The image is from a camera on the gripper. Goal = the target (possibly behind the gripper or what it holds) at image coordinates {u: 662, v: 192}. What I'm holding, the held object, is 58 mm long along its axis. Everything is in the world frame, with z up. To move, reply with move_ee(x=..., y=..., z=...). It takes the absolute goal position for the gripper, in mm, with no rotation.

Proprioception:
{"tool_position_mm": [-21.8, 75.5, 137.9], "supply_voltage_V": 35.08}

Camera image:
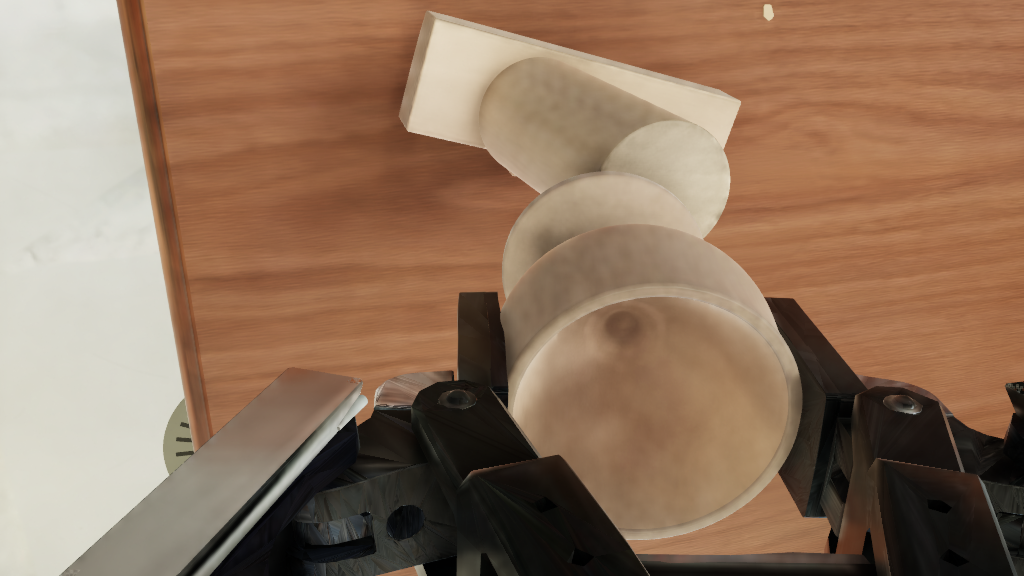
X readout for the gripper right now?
-21.8
